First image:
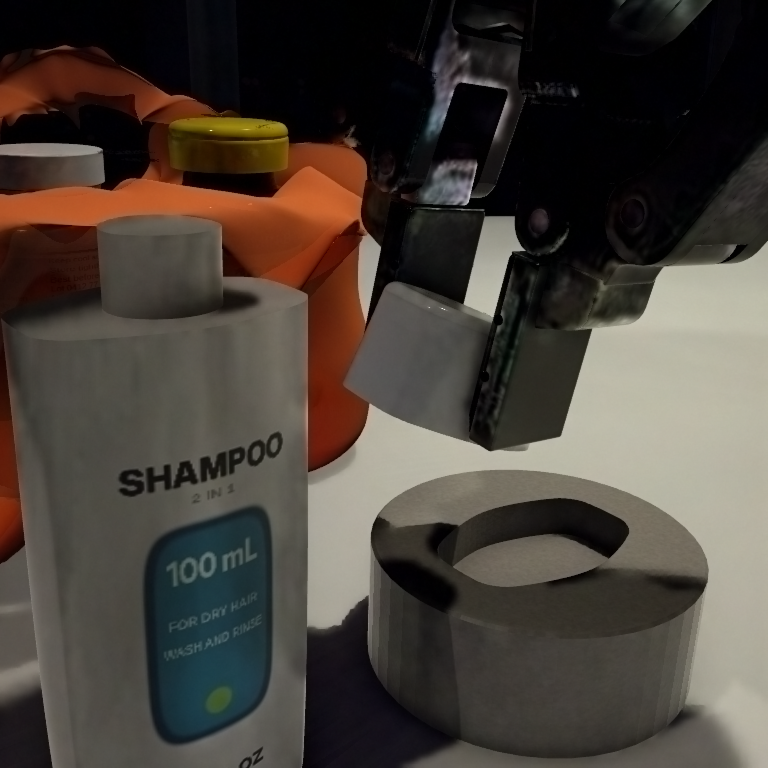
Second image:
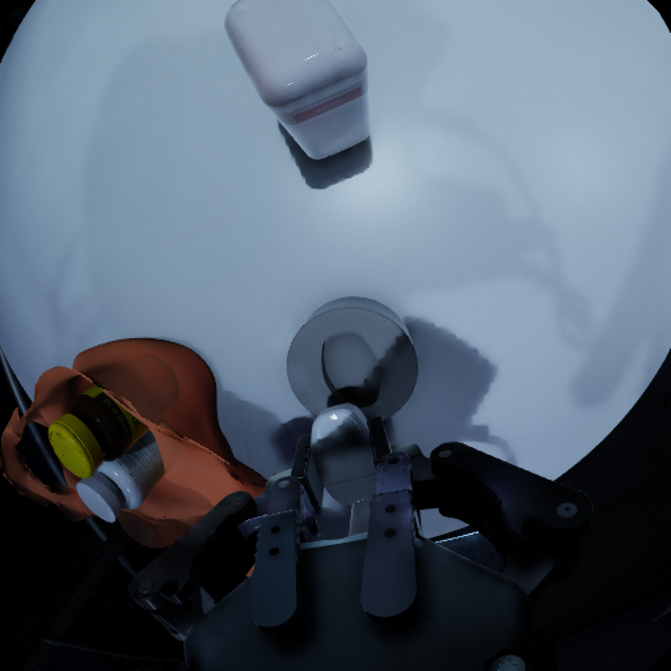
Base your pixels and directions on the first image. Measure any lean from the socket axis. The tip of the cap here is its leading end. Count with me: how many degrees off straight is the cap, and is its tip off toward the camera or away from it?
13 degrees, toward the camera.
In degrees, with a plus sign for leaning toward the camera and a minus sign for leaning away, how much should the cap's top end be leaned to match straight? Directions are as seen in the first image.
+13°
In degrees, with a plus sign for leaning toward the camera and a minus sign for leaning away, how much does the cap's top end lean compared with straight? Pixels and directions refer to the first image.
-13°
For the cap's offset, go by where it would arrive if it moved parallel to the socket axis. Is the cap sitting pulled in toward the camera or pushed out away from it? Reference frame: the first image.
Pulled in toward the camera, 14.8 mm.
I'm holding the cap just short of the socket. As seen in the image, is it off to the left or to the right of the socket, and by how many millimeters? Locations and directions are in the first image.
To the left, 22.9 mm
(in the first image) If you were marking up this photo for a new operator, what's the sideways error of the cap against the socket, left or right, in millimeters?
Left, 22.9 mm
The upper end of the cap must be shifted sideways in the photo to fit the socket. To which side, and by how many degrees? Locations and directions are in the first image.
Left, 20°
